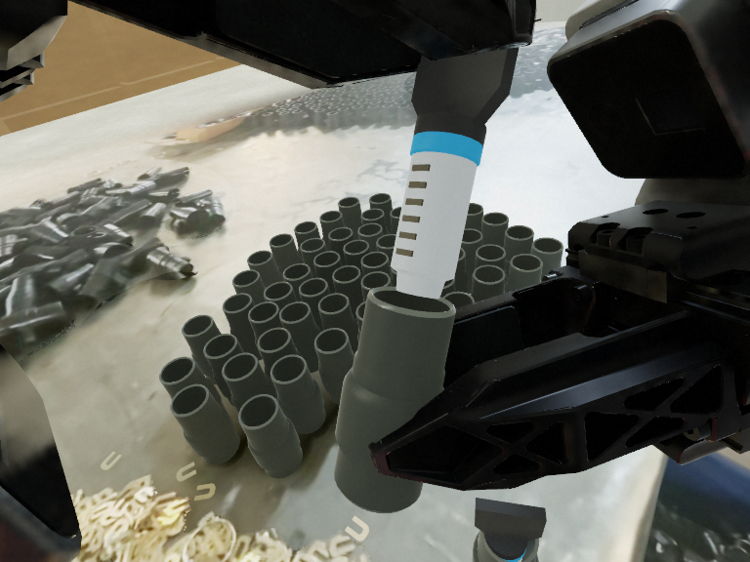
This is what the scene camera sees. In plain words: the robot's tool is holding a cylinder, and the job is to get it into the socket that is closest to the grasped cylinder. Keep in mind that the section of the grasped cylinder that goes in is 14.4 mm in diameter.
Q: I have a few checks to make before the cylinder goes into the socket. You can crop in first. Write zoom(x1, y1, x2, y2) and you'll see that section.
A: zoom(250, 20, 590, 360)
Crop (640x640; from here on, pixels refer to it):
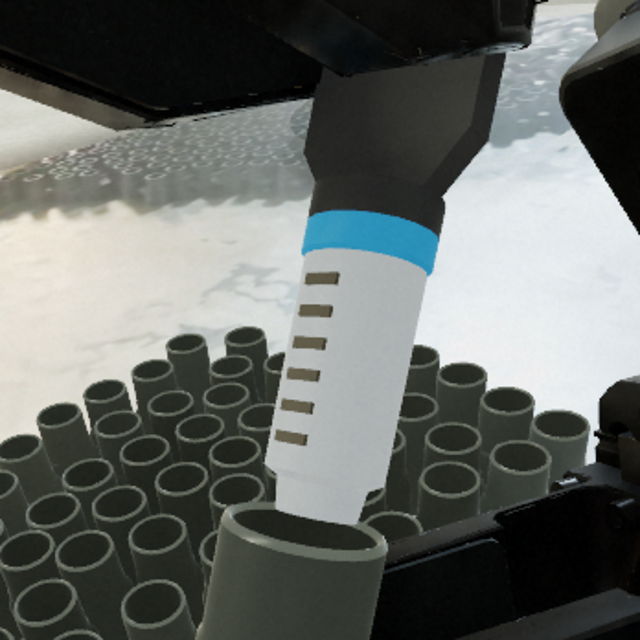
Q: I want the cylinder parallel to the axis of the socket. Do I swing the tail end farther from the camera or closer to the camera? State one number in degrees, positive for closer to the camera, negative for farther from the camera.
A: 8.2
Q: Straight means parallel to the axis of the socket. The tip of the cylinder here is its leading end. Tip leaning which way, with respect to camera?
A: Toward the camera.
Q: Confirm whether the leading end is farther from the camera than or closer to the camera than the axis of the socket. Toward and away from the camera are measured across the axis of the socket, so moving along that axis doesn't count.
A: closer
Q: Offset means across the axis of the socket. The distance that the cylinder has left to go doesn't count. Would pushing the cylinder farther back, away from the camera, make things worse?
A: No
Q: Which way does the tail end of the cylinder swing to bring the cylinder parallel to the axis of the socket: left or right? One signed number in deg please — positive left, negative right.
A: 0.6
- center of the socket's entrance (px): [305, 524]
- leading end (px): [315, 515]
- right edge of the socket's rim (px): [379, 538]
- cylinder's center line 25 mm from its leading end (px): [356, 309]
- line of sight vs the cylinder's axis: 85.0 degrees
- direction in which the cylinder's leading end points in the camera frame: [-0.19, 0.98, 0.08]
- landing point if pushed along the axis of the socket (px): [312, 531]
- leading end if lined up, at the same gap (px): [307, 509]
